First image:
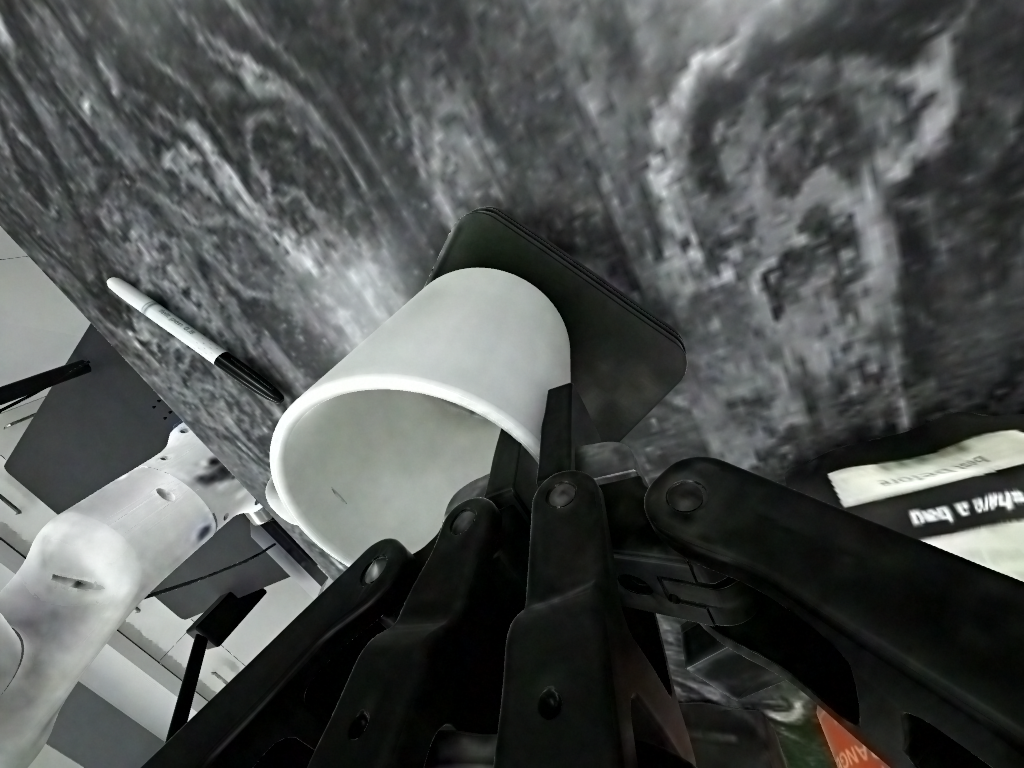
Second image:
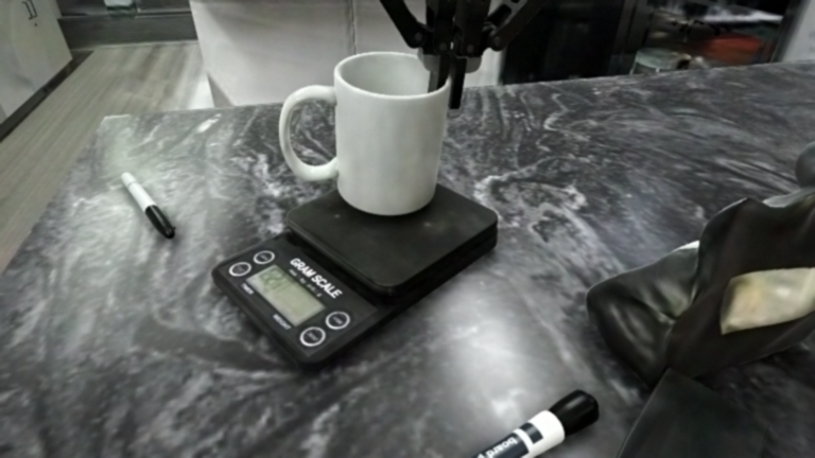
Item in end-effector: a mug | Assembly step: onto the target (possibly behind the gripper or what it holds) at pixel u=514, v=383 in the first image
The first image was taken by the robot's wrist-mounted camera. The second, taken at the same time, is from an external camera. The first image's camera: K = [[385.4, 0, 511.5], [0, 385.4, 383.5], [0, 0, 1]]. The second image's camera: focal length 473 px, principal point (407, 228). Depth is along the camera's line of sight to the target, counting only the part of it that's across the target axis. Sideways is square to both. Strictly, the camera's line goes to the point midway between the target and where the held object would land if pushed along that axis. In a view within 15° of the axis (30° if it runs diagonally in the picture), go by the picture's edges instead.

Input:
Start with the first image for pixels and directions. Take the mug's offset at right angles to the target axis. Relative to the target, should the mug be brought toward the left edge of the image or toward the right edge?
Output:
It should be brought toward the right edge.

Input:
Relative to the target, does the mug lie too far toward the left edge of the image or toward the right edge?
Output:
It lies too far toward the left edge.

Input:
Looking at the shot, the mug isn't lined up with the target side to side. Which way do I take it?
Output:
Right

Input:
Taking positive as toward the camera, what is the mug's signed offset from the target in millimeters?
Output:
+14 mm

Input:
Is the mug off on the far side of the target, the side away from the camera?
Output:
No

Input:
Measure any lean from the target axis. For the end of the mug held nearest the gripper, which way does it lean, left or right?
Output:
right

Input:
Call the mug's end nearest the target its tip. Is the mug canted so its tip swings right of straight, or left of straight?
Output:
Left
